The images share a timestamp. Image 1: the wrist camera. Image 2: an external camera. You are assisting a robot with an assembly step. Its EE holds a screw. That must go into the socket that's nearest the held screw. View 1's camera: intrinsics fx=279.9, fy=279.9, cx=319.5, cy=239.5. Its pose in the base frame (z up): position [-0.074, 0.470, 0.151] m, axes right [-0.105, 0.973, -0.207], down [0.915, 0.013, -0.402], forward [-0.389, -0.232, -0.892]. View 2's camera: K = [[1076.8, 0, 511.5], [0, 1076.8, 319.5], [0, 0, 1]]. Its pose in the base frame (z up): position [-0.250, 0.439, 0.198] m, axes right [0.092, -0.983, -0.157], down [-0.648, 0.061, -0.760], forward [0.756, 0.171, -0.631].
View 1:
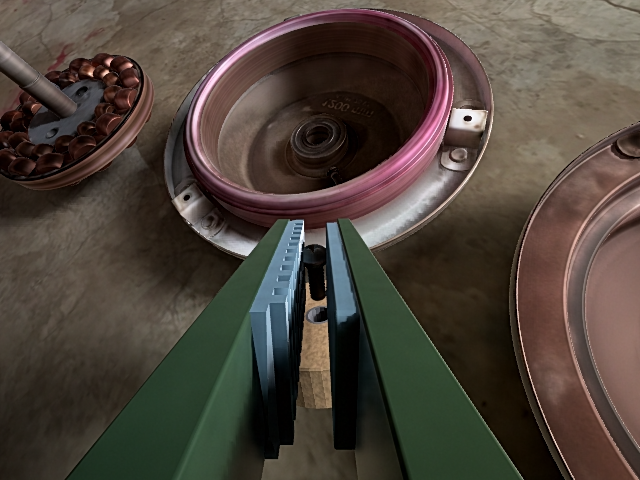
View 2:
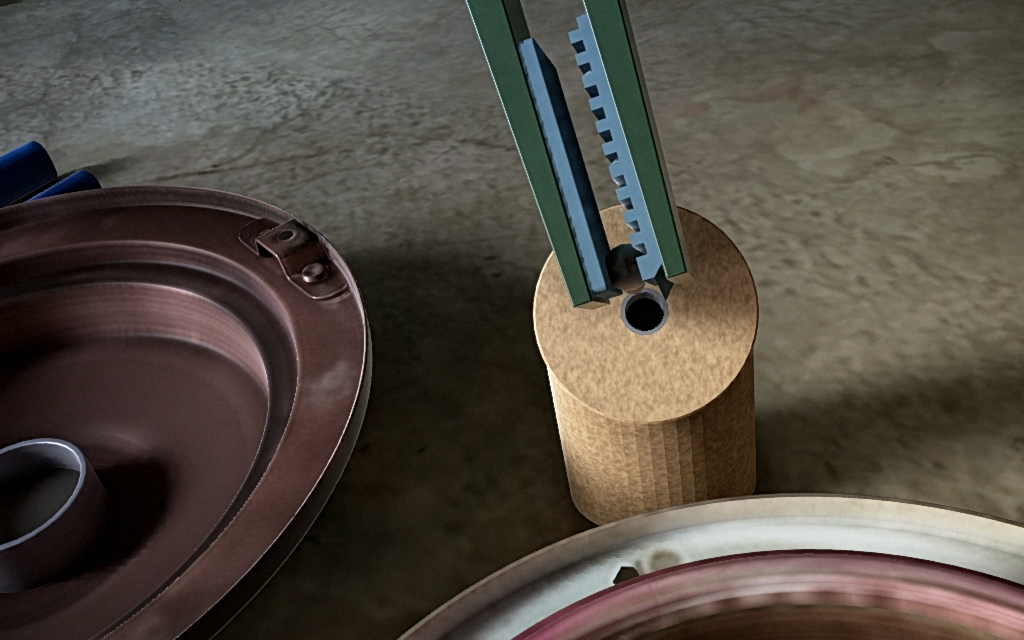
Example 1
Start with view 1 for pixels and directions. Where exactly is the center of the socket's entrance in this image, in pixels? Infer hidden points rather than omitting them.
(319, 314)
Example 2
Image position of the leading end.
(318, 296)
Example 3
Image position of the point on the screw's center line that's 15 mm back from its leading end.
(313, 251)
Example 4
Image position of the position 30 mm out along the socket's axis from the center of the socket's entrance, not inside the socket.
(306, 226)
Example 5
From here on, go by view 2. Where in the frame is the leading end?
(633, 282)
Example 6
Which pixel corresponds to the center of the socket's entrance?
(644, 311)
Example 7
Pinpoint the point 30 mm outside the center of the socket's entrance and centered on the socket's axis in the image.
(642, 291)
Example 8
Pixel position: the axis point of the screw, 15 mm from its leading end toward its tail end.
(626, 265)
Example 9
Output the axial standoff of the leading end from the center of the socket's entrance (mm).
9.7 mm
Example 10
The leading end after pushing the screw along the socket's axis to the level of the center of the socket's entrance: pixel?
(634, 289)
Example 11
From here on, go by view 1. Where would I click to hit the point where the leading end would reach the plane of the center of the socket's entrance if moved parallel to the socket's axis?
(322, 323)
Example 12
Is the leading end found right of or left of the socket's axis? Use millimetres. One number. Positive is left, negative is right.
-0.3
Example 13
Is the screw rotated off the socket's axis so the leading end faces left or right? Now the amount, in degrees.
Left, 1.5°
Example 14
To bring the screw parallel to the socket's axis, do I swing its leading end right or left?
Right
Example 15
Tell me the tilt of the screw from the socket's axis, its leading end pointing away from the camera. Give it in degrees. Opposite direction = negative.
4.7
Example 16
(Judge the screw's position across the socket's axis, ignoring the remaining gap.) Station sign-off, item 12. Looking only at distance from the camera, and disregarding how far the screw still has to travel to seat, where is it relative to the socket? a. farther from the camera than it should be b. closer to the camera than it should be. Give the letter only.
b
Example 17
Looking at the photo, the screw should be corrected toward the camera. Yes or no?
No
